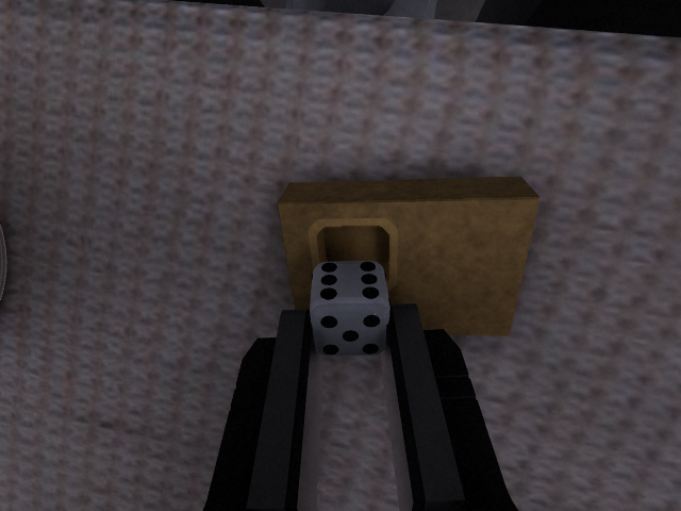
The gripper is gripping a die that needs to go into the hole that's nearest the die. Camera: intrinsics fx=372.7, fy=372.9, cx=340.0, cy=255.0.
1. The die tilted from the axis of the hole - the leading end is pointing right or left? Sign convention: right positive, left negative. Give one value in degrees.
-7
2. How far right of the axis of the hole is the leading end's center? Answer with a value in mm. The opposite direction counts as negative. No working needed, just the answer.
-0.4
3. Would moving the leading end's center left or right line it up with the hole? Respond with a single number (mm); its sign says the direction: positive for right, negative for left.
0.4
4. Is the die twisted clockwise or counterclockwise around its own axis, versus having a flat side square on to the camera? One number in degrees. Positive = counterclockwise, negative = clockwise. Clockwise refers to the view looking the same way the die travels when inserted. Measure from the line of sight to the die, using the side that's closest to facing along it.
-1
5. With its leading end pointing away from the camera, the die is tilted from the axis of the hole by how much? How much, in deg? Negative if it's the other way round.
-5
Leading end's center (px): (348, 283)
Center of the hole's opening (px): (353, 257)
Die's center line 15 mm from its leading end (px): (350, 334)
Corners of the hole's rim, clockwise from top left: (315, 226), (389, 225), (389, 286), (322, 286)
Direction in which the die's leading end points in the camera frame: [-0.01, -0.60, 0.80]
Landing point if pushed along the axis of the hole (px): (352, 257)
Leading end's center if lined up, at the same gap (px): (350, 283)
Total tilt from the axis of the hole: 8°
